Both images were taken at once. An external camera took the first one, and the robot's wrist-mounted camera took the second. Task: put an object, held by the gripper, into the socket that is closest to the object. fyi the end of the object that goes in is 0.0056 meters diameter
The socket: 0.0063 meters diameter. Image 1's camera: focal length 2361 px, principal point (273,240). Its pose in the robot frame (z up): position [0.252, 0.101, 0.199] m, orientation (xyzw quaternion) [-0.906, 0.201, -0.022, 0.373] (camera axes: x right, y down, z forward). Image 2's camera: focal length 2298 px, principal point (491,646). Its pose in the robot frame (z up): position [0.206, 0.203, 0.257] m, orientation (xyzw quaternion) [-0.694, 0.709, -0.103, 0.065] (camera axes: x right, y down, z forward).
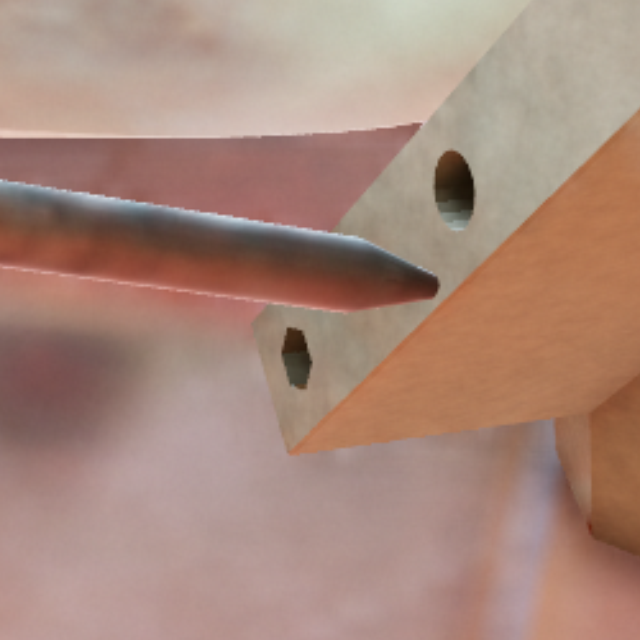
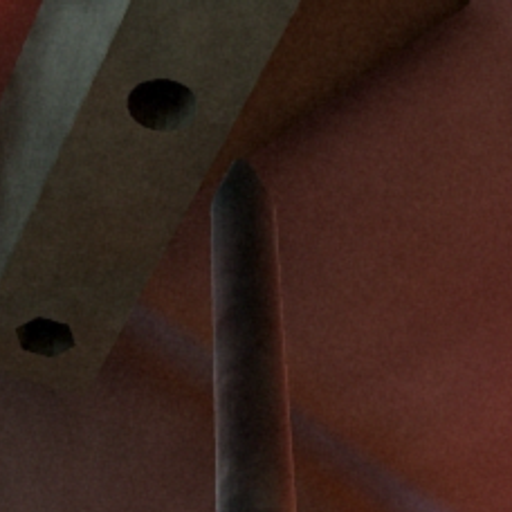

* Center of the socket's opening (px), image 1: (454,190)
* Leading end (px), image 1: (430,286)
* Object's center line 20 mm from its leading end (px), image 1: (221,253)
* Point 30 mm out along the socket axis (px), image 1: (90,224)
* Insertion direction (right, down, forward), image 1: [0.90, -0.09, 0.43]
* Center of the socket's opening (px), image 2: (162,105)
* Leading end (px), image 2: (241,168)
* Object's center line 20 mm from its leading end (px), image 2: (242,278)
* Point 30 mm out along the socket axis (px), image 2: (149,363)
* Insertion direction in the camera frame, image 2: [-0.04, -0.83, 0.55]
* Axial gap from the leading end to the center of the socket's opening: 4.4 mm
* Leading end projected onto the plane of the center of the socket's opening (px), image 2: (242,133)
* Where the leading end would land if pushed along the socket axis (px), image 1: (481,281)
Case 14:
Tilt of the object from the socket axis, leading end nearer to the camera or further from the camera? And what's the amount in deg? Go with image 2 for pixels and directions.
18.2° further
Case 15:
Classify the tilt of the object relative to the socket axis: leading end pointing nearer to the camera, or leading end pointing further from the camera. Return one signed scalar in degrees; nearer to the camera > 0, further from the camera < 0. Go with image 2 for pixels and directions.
-18.2
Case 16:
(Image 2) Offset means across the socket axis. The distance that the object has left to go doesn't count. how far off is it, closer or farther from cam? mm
farther, 2.7 mm
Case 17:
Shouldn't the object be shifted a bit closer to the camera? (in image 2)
Yes
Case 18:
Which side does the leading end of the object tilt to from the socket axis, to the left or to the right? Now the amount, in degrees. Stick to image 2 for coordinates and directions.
0.5° left
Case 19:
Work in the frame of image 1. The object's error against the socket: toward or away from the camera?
Toward
